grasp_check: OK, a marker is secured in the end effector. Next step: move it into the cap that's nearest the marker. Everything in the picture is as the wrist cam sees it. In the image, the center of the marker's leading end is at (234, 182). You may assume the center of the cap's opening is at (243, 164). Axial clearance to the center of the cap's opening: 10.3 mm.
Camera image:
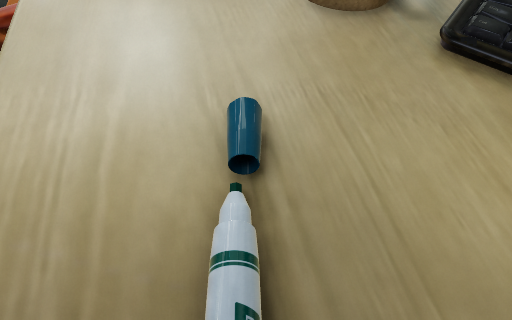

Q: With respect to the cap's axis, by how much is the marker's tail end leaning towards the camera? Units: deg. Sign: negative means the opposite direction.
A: +2
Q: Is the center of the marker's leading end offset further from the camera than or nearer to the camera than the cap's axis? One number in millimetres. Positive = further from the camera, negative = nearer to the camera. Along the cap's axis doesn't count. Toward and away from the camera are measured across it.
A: -0.3
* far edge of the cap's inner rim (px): (243, 174)
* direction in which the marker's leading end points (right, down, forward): [-0.02, -0.72, 0.69]
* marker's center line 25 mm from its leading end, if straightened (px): (233, 235)
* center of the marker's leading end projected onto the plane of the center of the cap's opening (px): (235, 164)
